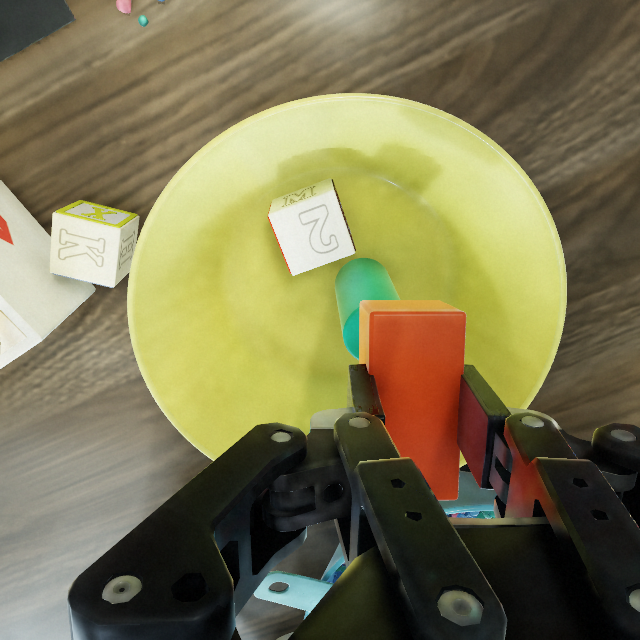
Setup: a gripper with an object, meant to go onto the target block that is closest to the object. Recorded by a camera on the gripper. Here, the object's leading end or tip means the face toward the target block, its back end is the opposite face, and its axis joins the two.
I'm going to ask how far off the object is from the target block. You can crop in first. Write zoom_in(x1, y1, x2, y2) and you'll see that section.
zoom_in(260, 230, 530, 500)
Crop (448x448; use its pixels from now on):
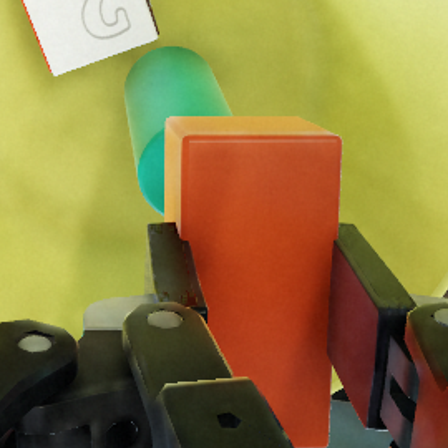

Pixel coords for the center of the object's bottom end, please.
(229, 253)

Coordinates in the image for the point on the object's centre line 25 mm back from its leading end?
(252, 289)

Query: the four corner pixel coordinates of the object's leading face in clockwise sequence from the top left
(164, 115), (301, 115), (291, 384), (161, 385)

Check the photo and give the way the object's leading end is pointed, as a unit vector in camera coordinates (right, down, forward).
[-0.02, -0.15, 0.99]

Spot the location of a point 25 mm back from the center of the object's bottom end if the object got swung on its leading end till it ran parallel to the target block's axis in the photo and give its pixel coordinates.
(251, 320)

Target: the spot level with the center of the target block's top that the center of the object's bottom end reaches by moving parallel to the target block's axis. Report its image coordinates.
(208, 189)

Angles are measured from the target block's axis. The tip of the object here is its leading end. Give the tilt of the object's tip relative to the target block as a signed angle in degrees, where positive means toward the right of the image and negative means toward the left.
-4.3°

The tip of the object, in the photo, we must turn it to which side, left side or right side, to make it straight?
right

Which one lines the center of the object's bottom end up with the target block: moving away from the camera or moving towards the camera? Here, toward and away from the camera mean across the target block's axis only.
Towards

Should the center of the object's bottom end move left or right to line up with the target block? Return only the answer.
Left

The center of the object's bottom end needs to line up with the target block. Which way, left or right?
Left

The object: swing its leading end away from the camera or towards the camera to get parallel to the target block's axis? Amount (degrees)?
Towards, 13.9°

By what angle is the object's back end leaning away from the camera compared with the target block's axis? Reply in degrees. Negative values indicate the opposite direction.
-13.9
